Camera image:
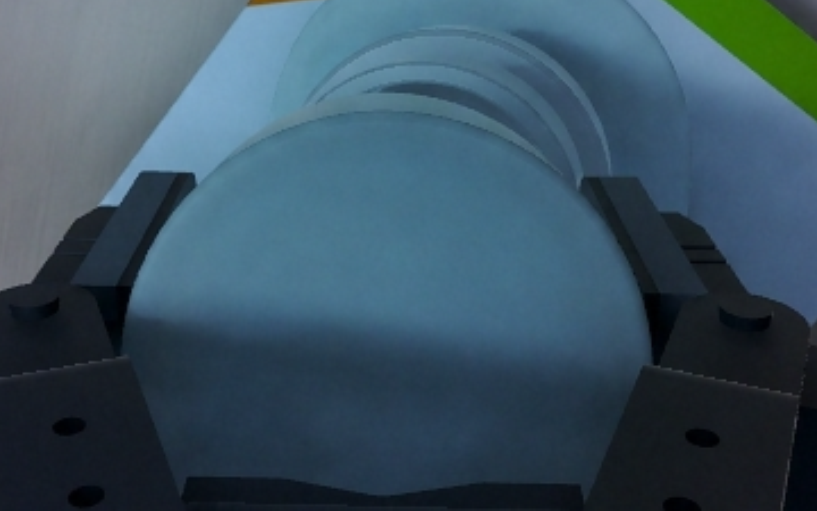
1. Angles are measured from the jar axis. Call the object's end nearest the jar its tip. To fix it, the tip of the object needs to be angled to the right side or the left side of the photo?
It needs to be angled to the right side.
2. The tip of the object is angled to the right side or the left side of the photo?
It is angled to the left side.
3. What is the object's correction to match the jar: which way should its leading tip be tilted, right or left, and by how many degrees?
Right, 11 degrees
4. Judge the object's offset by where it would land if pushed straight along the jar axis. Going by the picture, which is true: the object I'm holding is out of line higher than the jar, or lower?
lower
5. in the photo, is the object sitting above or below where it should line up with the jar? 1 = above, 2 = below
2
